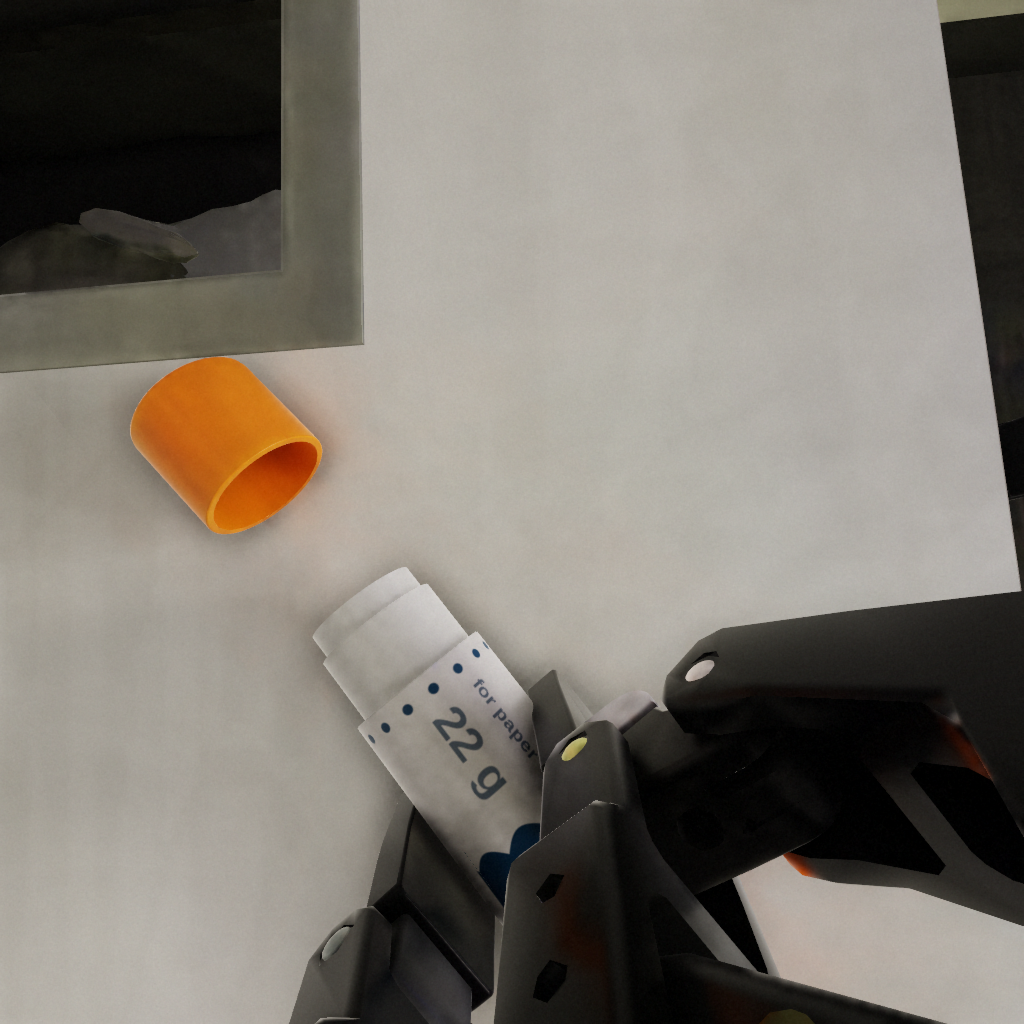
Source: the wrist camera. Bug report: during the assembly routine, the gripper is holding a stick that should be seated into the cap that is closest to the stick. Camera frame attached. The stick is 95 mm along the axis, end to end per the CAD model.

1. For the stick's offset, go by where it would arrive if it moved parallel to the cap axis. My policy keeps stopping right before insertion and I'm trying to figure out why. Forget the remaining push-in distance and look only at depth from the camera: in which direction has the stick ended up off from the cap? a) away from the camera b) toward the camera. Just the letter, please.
b
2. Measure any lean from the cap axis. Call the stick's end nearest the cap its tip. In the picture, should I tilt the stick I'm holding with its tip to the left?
Yes
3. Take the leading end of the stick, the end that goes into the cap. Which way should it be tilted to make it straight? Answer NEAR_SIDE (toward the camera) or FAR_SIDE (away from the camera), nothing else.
FAR_SIDE
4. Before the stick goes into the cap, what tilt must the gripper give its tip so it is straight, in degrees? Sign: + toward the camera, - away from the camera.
-2°
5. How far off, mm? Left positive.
2.2 mm
